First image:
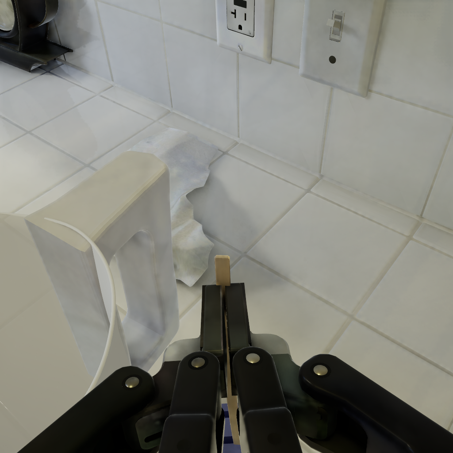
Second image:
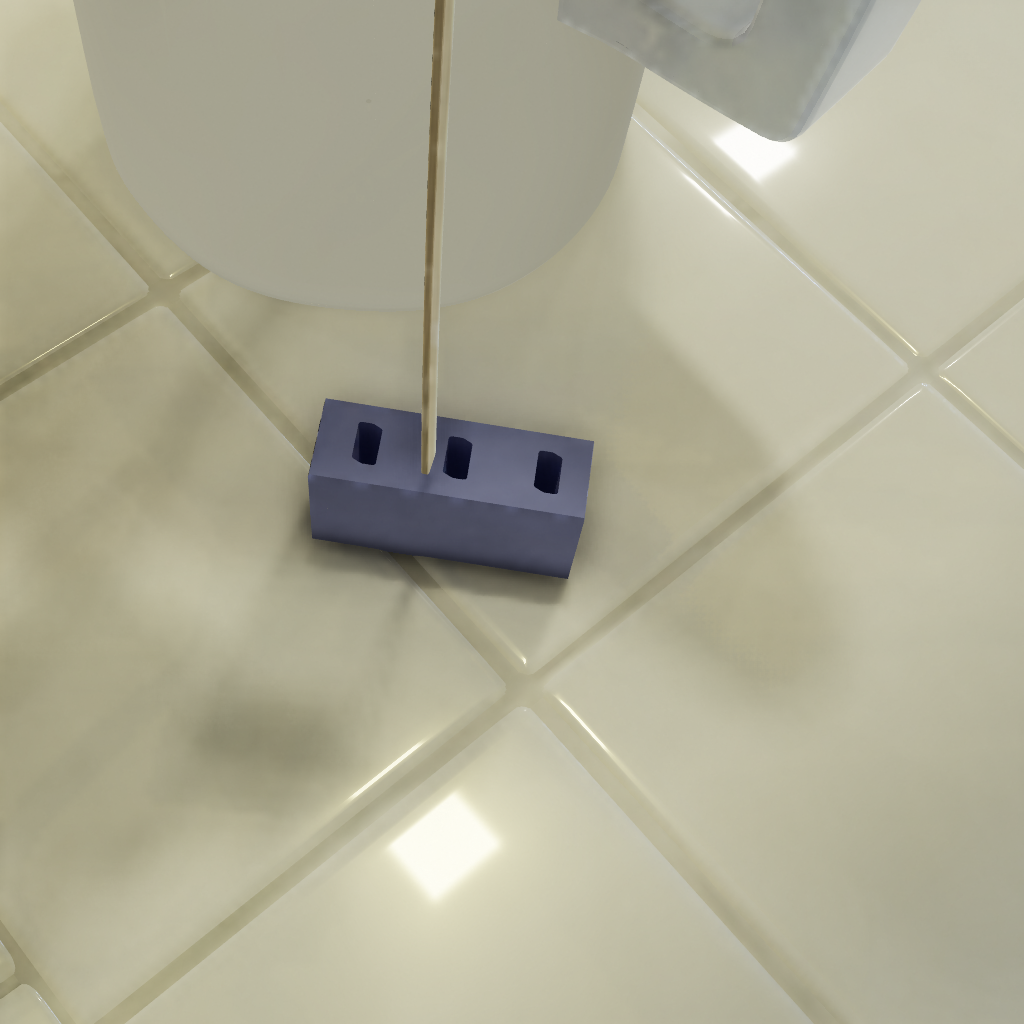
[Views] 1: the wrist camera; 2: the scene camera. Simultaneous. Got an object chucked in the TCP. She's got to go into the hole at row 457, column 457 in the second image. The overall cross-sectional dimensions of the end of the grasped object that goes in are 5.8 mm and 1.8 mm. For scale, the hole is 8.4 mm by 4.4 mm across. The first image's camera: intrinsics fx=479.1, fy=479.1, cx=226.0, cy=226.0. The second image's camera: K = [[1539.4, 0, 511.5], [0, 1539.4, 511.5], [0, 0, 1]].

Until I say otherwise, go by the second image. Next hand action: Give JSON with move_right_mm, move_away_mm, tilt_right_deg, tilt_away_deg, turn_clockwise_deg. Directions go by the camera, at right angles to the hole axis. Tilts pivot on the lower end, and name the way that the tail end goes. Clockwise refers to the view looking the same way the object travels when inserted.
{"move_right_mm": 5.1, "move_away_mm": 4.8, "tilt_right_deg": 1, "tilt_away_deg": -1, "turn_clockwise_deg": -7}
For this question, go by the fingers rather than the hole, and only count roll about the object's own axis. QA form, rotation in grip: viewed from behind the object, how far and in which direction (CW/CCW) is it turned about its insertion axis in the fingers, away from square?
7° CW
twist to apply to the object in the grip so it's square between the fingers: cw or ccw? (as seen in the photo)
ccw
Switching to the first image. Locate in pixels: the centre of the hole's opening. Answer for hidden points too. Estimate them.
(229, 439)
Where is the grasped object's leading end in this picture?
(237, 443)
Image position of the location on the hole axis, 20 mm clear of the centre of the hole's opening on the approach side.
(228, 427)
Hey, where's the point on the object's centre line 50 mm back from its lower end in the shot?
(235, 409)
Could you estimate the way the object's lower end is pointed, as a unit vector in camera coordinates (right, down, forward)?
[0.05, 0.69, 0.72]
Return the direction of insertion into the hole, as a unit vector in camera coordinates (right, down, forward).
[0.03, 0.70, 0.71]
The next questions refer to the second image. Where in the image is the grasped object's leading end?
(428, 462)
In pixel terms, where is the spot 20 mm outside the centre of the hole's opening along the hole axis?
(464, 399)
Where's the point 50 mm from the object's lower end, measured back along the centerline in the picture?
(438, 290)
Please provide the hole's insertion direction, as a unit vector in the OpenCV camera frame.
[-0.08, 0.45, 0.89]
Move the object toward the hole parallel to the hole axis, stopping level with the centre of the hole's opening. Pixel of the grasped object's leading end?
(427, 478)
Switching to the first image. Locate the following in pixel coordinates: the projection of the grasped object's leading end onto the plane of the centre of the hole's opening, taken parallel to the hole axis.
(237, 447)
